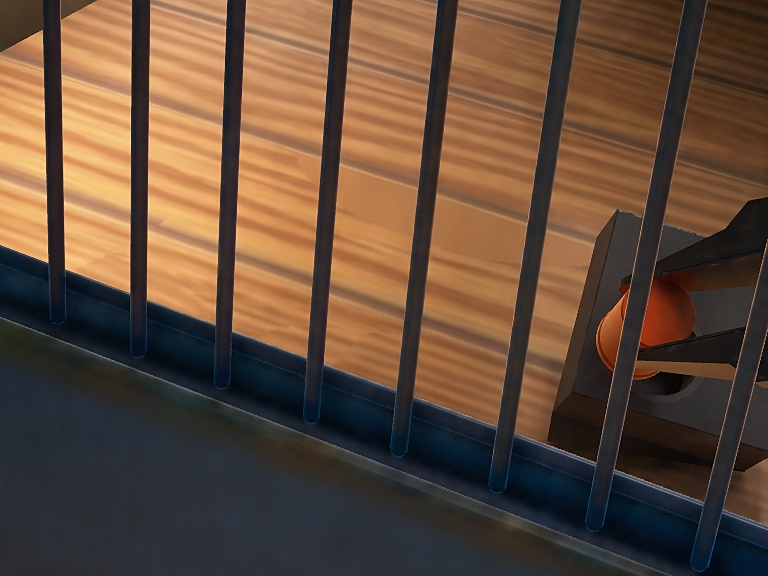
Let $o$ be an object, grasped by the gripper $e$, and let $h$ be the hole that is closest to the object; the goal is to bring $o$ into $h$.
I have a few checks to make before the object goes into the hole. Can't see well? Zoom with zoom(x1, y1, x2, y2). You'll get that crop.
zoom(500, 240, 760, 500)
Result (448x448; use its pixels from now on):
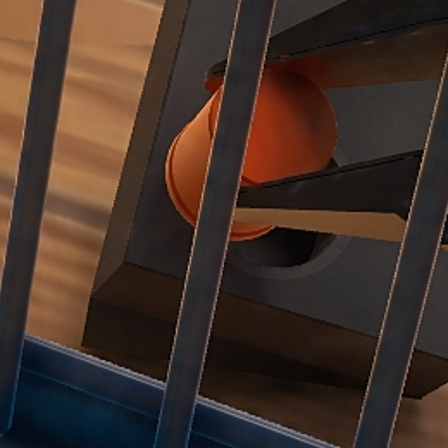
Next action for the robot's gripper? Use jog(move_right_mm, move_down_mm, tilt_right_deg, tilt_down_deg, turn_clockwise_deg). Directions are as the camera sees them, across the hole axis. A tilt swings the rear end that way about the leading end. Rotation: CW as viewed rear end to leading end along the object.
jog(7.5, 0.9, 1, 1, 0)
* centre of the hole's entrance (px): [275, 195]
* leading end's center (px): [230, 177]
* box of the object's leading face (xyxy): [165, 114, 295, 240]
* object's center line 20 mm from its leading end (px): [266, 134]
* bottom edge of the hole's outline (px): [279, 267]
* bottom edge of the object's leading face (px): [233, 241]
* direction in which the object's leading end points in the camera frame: [-0.08, 0.30, 0.95]
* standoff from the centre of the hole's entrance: 5 mm
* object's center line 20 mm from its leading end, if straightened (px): [270, 136]
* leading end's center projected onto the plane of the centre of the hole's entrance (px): [220, 187]
